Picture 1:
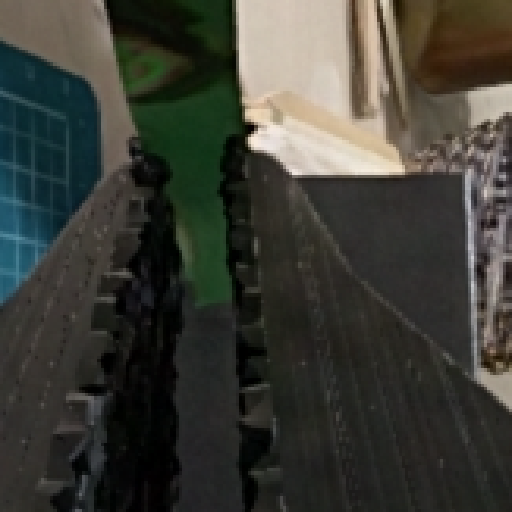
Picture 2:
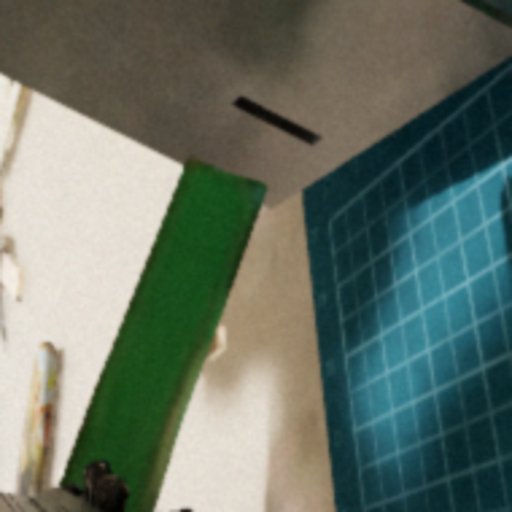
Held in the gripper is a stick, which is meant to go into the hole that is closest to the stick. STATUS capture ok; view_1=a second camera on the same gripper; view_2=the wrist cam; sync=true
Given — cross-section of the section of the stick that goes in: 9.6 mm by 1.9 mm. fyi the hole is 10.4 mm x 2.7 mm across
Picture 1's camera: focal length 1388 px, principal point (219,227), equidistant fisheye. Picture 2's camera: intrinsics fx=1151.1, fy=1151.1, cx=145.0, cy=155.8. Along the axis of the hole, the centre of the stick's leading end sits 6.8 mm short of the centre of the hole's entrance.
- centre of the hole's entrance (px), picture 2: (277,120)
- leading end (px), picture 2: (227,171)
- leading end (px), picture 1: (229,294)
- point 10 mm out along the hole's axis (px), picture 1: (208,311)

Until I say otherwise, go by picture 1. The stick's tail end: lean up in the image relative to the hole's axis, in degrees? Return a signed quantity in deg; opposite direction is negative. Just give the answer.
1
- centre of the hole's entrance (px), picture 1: (212,328)

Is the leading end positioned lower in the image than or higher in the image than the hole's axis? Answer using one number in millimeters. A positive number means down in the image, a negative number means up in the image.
-2.9

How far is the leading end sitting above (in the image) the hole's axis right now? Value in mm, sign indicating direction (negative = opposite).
2.9
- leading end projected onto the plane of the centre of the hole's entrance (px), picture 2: (246,119)
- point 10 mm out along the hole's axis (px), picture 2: (249,198)
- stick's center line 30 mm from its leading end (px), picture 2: (131,429)

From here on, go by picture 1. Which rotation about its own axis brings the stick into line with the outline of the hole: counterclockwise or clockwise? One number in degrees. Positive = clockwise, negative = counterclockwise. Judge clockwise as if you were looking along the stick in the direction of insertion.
11

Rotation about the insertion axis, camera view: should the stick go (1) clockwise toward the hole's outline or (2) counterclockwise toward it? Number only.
1
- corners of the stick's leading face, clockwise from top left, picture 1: (192,295), (263,280), (266,294), (195,308)
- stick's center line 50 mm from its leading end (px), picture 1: (203,161)
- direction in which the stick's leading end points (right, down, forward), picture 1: [0.06, 0.30, 0.95]

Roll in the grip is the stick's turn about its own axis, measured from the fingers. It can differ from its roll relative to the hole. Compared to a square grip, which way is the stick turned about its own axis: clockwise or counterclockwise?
counterclockwise
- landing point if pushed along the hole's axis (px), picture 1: (231,306)
